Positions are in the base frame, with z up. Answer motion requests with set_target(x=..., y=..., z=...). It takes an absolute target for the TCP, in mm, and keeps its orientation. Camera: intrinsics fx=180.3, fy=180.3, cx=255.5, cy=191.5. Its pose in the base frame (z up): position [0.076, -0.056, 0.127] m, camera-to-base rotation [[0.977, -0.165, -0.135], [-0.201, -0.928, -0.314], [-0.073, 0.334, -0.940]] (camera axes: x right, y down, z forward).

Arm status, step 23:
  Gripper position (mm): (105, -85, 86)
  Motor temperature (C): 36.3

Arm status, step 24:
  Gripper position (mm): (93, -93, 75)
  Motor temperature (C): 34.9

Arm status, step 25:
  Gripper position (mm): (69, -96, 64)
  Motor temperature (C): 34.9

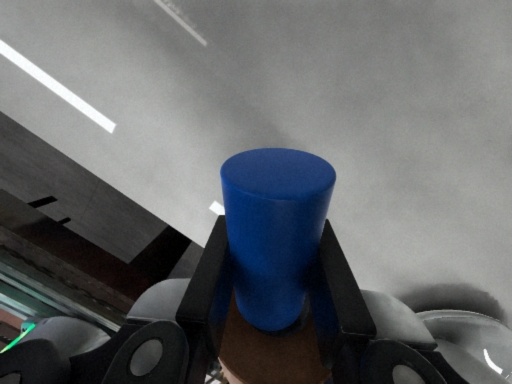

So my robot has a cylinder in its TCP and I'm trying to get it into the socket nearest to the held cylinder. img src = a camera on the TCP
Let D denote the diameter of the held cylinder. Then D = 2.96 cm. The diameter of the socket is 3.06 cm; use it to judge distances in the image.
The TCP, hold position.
set_target(x=69, y=-96, z=64)
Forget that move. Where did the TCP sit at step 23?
(105, -85, 86)
